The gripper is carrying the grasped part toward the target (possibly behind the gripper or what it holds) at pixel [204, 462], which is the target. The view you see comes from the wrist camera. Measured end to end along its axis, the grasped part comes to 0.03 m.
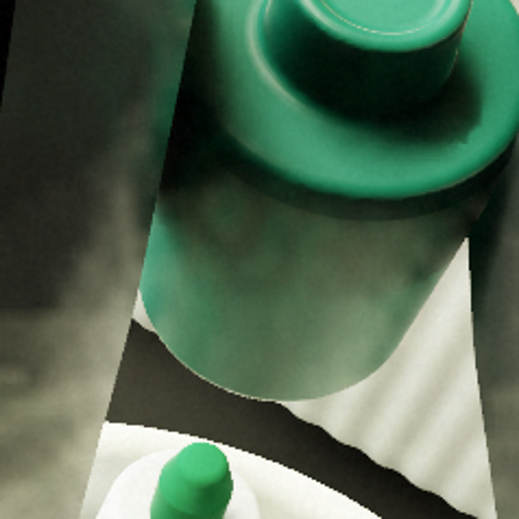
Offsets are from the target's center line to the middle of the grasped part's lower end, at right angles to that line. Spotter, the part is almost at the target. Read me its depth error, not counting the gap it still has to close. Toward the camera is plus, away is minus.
-2.9 mm
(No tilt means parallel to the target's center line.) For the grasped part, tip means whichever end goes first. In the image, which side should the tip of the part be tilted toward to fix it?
Left
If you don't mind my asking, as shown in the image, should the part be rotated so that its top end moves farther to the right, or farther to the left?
Its top end should move 3° farther to the right.
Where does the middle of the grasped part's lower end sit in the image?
[276, 282]
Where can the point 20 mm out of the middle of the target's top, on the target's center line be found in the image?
[266, 316]
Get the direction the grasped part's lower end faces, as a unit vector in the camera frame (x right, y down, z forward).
[-0.22, 0.57, 0.79]
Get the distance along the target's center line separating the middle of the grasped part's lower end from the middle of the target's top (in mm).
19.5 mm
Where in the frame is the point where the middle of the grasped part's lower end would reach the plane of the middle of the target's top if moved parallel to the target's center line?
[216, 426]
